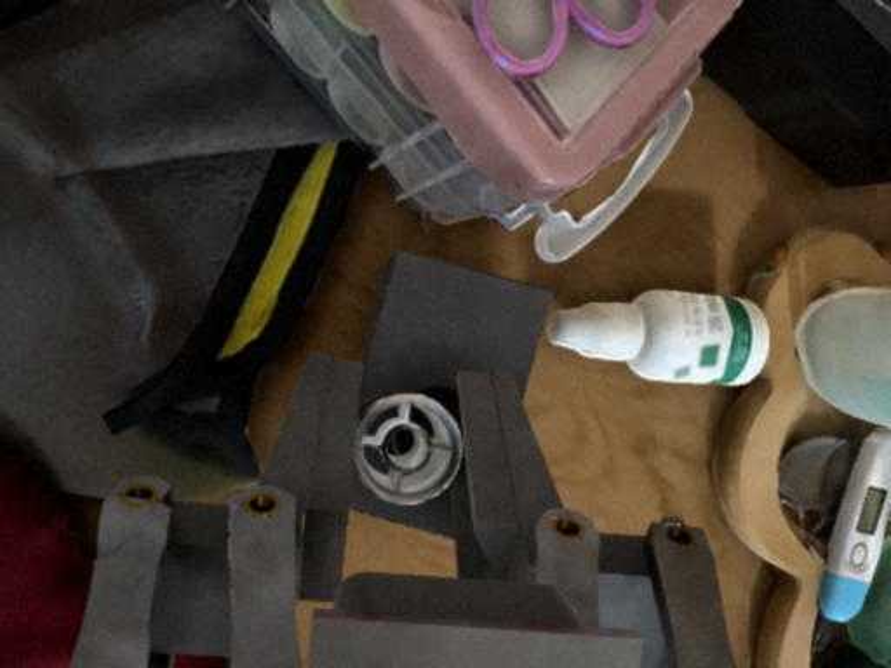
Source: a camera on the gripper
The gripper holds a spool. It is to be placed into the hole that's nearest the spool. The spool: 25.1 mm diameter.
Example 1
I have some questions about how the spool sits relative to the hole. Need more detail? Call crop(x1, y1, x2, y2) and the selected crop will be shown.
crop(250, 310, 510, 570)
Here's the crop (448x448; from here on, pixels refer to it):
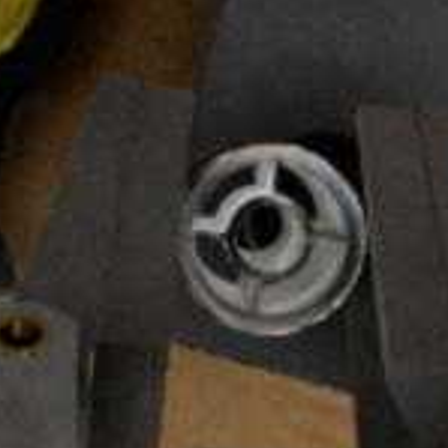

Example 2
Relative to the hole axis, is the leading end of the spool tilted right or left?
left

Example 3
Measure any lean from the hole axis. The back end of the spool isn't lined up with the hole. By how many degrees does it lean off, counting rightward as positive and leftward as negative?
+10°

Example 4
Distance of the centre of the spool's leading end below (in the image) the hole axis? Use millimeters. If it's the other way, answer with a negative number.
0.3

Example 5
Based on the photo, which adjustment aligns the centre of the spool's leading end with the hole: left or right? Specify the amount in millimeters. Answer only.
right, 9.9 mm

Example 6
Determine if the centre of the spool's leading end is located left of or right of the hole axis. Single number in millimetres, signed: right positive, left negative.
-9.9

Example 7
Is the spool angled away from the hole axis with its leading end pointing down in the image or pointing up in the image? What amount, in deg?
down, 2°

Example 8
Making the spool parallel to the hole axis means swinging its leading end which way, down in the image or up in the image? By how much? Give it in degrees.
up, 2°
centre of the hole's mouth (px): (323, 214)
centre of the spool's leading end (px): (253, 222)
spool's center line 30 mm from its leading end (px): (268, 236)
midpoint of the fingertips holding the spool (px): (268, 168)
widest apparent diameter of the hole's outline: 166 px
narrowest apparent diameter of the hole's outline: 164 px
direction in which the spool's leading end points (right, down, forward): [-0.12, 0.06, 0.99]
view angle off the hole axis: 7°
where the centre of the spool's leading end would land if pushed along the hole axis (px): (260, 216)
